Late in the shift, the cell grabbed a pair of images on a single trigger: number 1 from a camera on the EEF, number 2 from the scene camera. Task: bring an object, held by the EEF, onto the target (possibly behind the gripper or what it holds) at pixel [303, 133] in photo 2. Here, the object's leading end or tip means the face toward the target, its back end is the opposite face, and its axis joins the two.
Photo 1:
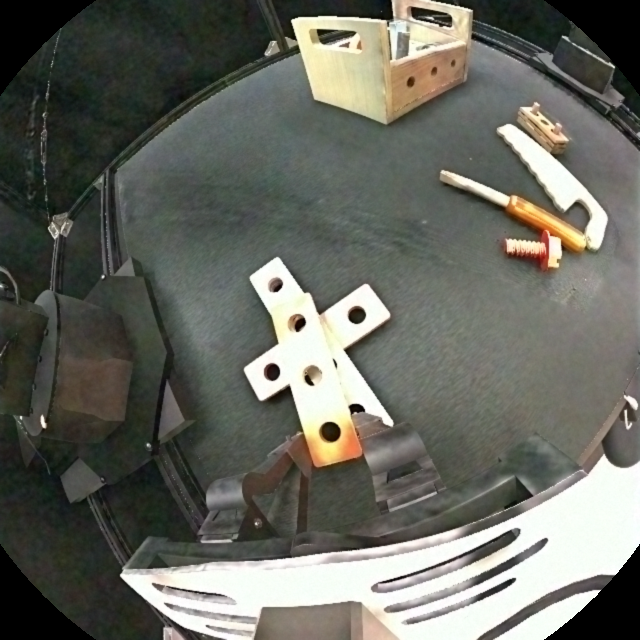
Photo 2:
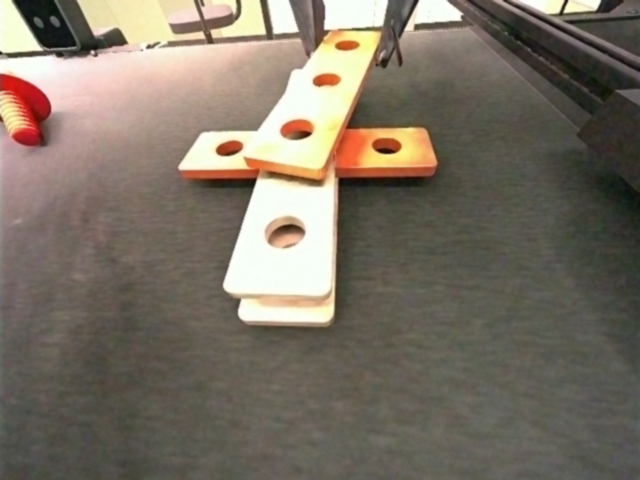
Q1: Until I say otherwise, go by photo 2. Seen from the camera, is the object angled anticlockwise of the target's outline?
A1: No
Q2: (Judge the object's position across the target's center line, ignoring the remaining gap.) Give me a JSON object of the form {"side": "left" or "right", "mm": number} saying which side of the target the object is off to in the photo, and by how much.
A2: {"side": "right", "mm": 12.4}
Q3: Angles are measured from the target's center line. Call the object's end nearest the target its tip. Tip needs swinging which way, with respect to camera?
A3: Toward the camera.
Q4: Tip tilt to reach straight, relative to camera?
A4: 4.1° toward the camera.
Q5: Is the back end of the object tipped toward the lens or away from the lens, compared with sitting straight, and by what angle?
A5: Toward the lens, 4.1°
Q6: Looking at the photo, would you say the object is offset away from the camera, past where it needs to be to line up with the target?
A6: Yes
